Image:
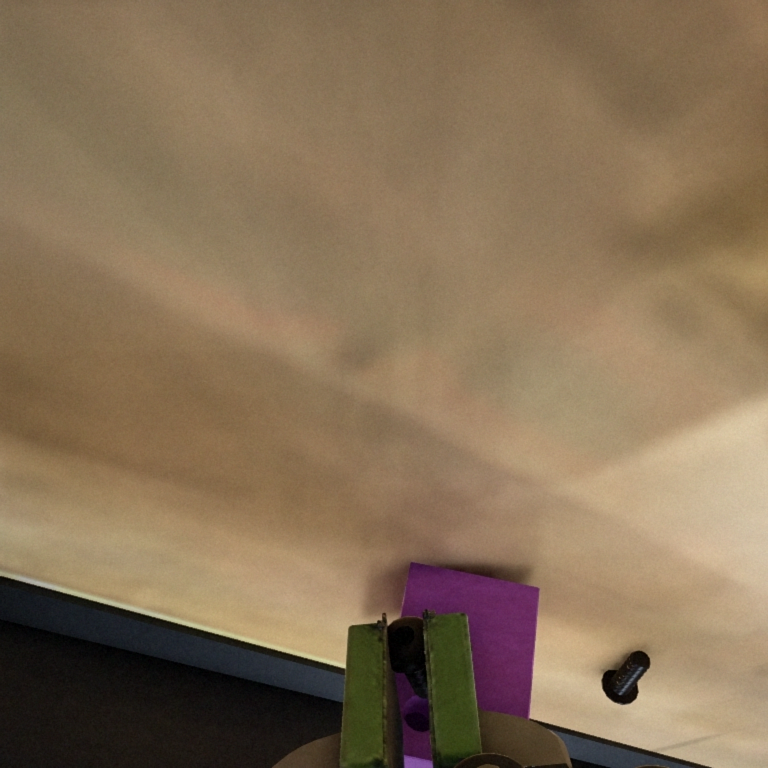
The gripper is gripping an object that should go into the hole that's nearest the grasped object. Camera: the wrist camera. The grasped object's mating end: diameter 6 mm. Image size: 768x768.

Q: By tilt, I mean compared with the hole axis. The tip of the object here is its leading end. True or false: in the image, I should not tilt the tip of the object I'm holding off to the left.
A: False

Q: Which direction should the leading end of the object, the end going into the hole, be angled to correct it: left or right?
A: left

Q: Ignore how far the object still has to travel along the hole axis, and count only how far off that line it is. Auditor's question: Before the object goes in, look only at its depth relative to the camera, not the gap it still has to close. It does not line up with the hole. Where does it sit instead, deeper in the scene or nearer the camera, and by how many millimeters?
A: Deeper in the scene, 2 mm

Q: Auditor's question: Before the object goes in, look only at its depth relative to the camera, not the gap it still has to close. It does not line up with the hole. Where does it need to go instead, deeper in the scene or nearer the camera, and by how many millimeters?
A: Nearer the camera, 2 mm
